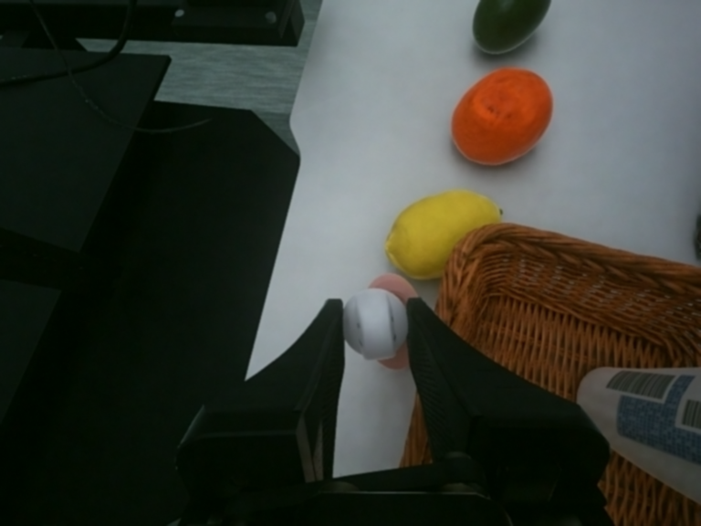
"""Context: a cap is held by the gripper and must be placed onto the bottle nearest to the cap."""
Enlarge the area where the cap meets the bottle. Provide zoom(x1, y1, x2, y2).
zoom(320, 270, 440, 390)
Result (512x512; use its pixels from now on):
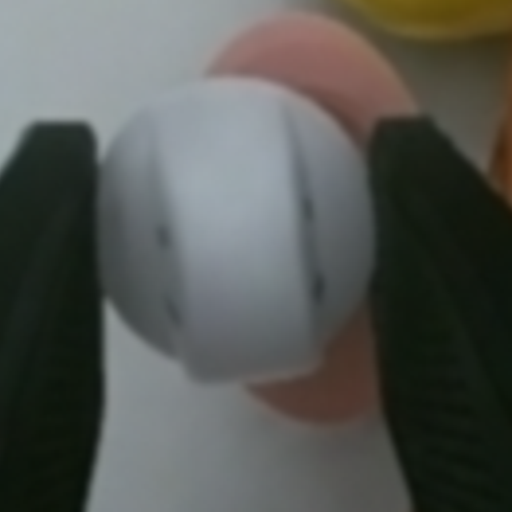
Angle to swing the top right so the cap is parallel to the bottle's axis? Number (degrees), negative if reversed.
-5
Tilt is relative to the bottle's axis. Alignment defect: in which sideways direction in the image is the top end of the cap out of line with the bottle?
Right
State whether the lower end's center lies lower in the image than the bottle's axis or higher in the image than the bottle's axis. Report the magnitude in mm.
Lower, 6.5 mm
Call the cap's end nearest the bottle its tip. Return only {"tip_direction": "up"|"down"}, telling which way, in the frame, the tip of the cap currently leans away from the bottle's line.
{"tip_direction": "up"}
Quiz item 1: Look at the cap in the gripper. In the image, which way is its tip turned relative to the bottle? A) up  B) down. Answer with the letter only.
A
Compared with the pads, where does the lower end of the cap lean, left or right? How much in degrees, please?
Left, 2°
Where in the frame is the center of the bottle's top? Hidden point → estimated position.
(311, 160)
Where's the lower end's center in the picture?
(229, 214)
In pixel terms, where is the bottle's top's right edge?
(402, 159)
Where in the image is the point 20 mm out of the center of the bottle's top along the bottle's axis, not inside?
(318, 130)
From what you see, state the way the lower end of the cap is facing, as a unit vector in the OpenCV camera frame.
[0.01, -0.09, 1.00]
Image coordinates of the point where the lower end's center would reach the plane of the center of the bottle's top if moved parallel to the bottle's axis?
(232, 222)
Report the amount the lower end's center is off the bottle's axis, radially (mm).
10.8 mm
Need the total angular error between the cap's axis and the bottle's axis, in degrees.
22°
